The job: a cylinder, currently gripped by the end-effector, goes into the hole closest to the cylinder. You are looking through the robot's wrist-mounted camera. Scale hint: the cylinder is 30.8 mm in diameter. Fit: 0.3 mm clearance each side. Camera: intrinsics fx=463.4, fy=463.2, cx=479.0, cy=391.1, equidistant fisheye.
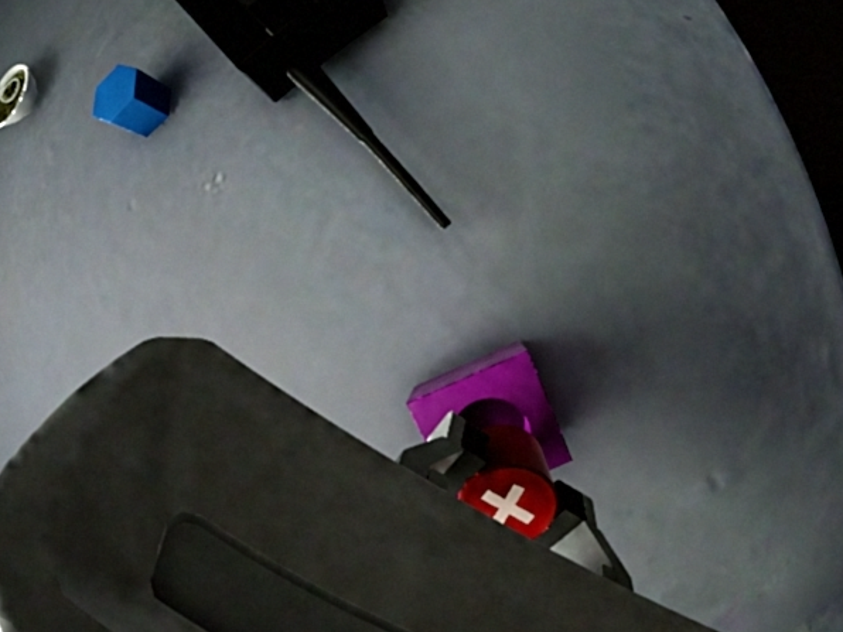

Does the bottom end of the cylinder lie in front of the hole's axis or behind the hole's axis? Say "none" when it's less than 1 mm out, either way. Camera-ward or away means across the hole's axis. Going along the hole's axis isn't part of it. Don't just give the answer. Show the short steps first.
Leading end at (501, 462), hole at (490, 437)
Gap along the axis ≈ 13.1 mm
Pushed straight in, it lands at (498, 450)
Its miss has a component of 14.3 px away from the viewer
Scale that way ≈ 2.41 px/mm
Offset = 14.3 / 2.41 = 5.9 mm
Answer: behind
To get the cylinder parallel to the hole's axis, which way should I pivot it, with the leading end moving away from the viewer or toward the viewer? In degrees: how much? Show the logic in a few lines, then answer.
If it were straight, the cylinder would be seen about 22° from end-on
It's seen about 29° from end-on
Its back end leans 29 - 22 = 7° away from the viewer, so its leading end points toward the viewer
Answer: away, 7 degrees
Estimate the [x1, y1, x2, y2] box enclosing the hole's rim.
[450, 397, 530, 474]
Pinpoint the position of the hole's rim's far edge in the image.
(498, 473)
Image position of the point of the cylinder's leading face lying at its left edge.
(460, 470)
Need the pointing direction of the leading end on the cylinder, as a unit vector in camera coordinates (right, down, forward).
[-0.03, -0.33, 0.94]
